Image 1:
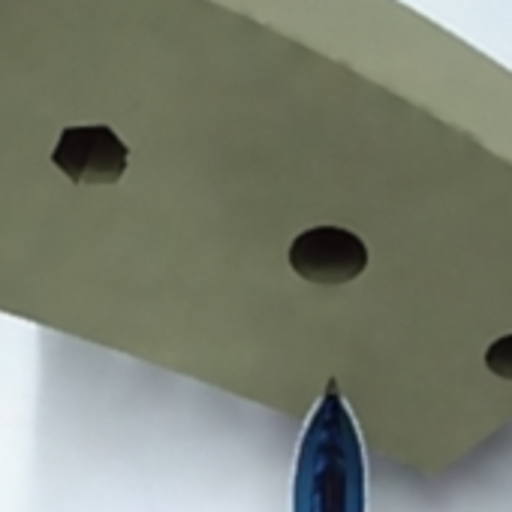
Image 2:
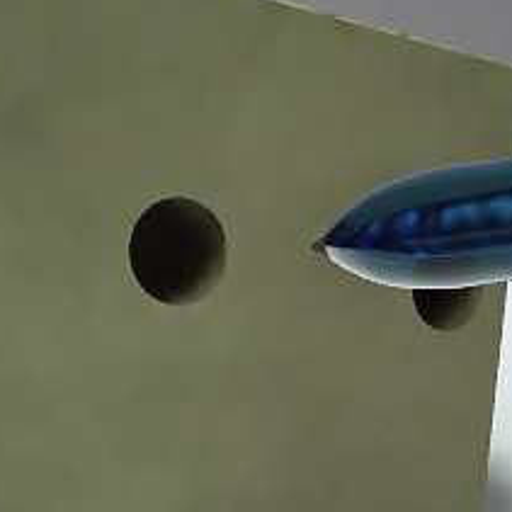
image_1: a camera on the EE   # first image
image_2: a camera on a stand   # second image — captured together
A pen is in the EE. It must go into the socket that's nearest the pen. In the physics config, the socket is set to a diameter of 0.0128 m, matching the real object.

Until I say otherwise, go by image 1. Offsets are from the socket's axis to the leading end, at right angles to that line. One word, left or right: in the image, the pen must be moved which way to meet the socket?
left

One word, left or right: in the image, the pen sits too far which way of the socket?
right

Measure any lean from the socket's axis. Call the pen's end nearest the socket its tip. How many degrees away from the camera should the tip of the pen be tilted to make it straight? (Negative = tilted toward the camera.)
-4°

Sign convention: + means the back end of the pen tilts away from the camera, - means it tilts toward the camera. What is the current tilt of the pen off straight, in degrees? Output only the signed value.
-4
